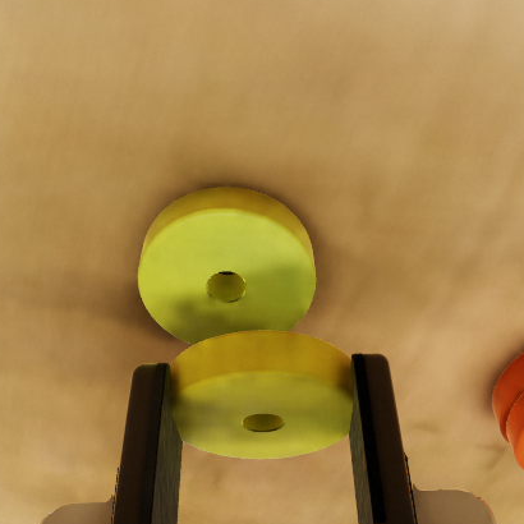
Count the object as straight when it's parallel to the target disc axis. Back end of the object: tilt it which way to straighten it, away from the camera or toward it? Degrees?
Toward the camera, 15°

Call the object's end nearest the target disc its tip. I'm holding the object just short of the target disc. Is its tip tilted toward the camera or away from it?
Toward the camera.

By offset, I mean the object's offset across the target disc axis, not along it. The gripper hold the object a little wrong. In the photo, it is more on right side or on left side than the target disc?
Right side

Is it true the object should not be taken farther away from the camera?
Yes

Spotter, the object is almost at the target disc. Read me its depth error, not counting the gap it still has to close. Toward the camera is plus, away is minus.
-10.5 mm

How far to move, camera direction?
10.5 mm toward the camera.
